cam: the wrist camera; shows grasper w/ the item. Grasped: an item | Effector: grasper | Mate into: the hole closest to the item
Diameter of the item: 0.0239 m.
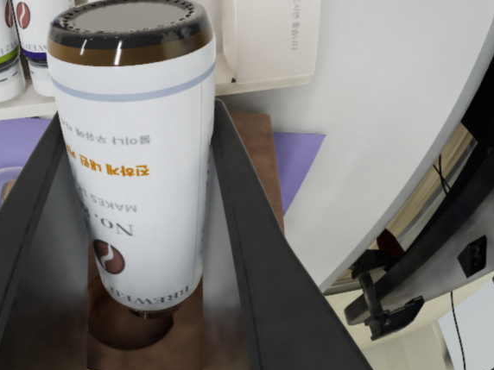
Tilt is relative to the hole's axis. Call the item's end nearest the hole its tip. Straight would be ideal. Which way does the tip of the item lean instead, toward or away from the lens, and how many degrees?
Toward the lens, 6°
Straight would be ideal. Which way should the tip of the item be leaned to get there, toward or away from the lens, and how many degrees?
Away from the lens, 6°
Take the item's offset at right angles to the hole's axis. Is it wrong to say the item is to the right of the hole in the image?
No
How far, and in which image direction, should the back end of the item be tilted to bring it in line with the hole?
3° to the right
